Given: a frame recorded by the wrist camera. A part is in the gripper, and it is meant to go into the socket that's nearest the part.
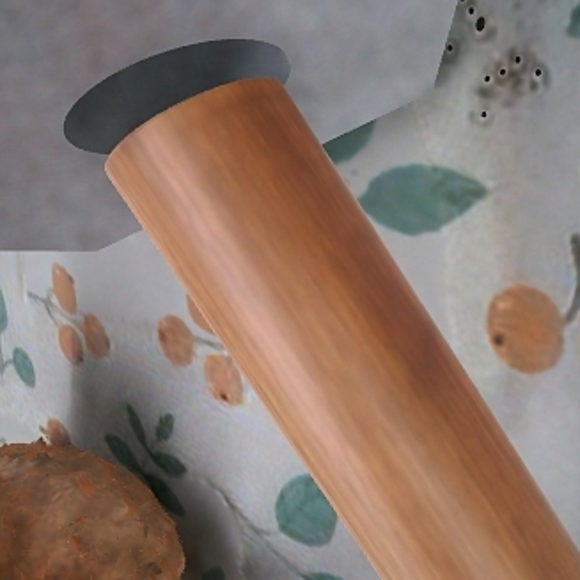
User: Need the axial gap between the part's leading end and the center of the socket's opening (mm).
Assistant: 3.8
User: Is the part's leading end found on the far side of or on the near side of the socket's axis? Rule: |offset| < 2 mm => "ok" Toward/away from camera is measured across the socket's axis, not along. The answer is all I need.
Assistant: ok
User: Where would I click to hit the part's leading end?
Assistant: [199, 127]
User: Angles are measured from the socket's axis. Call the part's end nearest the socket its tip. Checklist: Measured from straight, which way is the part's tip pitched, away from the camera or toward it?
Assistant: The tip is pitched 3.7° toward the camera.
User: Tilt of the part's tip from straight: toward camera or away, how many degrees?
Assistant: Toward, 3.7°
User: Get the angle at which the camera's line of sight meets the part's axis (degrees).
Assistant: 73.6
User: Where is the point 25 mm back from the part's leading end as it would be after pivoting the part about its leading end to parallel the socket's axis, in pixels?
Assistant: [281, 287]
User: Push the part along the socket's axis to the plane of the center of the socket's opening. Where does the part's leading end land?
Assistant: [187, 102]
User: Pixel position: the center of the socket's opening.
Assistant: [188, 102]
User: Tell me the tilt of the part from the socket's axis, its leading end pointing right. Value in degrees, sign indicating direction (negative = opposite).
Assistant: -6.1
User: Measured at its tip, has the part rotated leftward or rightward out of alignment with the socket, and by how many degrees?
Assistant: Leftward, 6.1°
